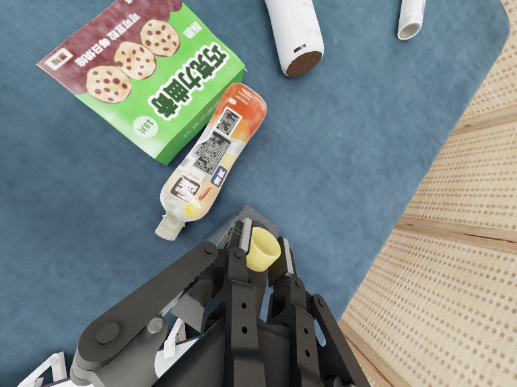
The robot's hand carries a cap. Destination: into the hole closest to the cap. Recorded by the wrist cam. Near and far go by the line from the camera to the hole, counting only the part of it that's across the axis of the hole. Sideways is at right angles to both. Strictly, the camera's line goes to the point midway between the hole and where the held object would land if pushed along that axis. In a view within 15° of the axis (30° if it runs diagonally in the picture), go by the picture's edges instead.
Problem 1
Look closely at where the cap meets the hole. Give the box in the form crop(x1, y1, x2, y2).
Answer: crop(200, 230, 300, 330)
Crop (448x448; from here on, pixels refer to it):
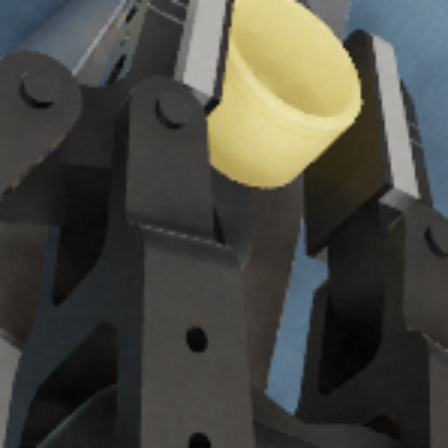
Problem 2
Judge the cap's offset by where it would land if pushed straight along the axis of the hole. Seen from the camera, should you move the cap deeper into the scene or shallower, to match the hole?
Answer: Shallower
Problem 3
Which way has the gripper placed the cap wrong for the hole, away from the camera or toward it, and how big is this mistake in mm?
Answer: Away from the camera, 5 mm.
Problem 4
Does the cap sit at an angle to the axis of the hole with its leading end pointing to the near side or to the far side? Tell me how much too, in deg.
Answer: 3 degrees to the near side
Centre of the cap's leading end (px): (237, 115)
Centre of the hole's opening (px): (187, 202)
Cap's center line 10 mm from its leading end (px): (266, 82)
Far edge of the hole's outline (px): (228, 159)
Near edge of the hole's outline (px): (137, 254)
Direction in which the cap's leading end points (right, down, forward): [-0.55, 0.75, 0.38]
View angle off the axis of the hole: 42 degrees
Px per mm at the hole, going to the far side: 4.2
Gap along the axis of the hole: 20 mm
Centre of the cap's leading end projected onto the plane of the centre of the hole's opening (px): (184, 170)
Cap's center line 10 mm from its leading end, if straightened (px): (266, 85)
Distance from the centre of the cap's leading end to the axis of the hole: 7 mm
